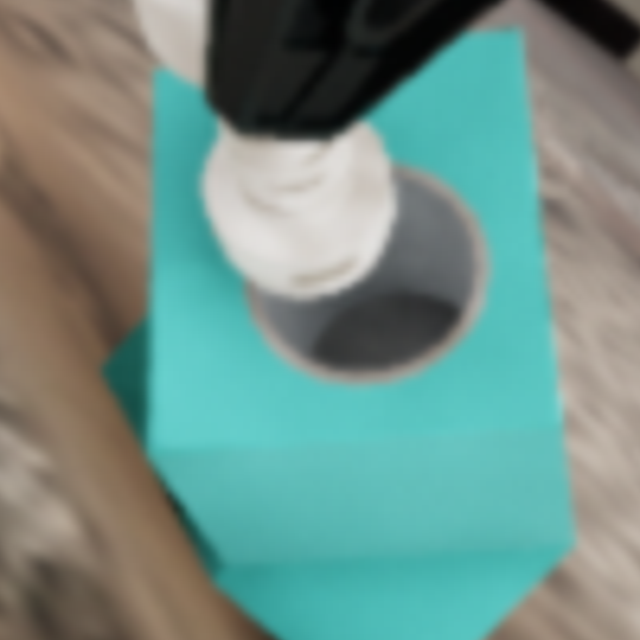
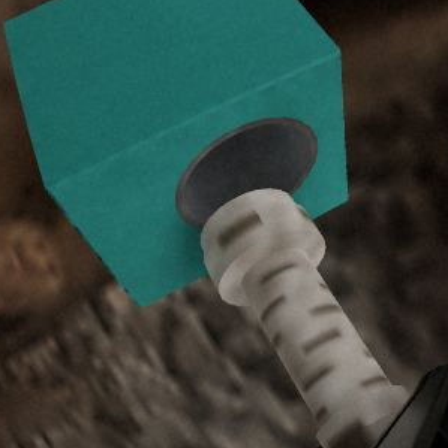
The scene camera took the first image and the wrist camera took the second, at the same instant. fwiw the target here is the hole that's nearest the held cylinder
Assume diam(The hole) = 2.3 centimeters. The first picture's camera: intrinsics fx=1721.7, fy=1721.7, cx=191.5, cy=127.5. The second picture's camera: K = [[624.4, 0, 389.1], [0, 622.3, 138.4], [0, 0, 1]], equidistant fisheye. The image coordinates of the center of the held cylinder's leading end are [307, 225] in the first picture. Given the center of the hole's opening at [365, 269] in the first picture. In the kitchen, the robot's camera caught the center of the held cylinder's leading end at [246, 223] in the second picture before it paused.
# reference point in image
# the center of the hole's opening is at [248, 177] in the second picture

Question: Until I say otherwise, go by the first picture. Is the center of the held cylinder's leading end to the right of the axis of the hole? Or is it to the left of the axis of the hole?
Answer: Left
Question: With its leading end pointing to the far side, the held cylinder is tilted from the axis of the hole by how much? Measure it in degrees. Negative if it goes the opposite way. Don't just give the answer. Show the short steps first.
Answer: If it were straight, the held cylinder would be seen about 28° from end-on
It's seen about 29° from end-on
Its rear end leans 29 - 28 = 1° to the far side, so its leading end points to the near side
Answer: -1
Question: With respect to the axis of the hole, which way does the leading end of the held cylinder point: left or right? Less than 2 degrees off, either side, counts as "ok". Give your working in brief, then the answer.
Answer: Leading end at [307, 225]
10 mm back along its center line: [295, 178]
If it were straight, that would be at [291, 180]
The difference has a component of 5.3 px right
At about 10.13 px/mm, that's 5.3 / 10.13 = 0.5 mm
Its rear end leans asin(0.5 / 10) = 3° that way, so its leading end points left
Answer: Left
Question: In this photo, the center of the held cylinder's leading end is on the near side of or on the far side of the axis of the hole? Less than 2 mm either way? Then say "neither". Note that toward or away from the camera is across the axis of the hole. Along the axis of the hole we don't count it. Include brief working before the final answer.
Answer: The first picture: leading end at [307, 225], hole at [365, 269]
The second picture: leading end at [246, 223], hole at [248, 177]
Let g be the gap along the axis, d the offset away from the first picture's camera, and s the offset to the right in the first picture
s ≈ -4.2 mm
In the first picture it looks 6.0 mm out along the axis: 0.44 g + 0.9 d + 0.02 s = 6.0
In the second picture it looks 6.2 mm out along the axis: 0.83 g + 0.06 d - 0.56 s = 6.2
Solving: g = 4.3 mm, d = 4.7 mm
Answer: Far side
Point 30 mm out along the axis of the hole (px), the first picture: [320, 127]
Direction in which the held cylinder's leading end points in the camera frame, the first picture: [0.17, 0.52, 0.84]
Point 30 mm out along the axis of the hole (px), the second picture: [345, 328]
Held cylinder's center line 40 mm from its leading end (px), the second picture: [373, 434]
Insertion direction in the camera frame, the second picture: [-0.55, -0.68, 0.49]
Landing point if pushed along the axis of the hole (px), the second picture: [235, 203]
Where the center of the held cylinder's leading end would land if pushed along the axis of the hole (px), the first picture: [314, 244]
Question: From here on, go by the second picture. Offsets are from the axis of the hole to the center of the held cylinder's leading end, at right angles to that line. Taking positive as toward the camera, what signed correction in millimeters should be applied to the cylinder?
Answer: +4.8 mm
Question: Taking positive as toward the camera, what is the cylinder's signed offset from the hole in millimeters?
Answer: -4.8 mm
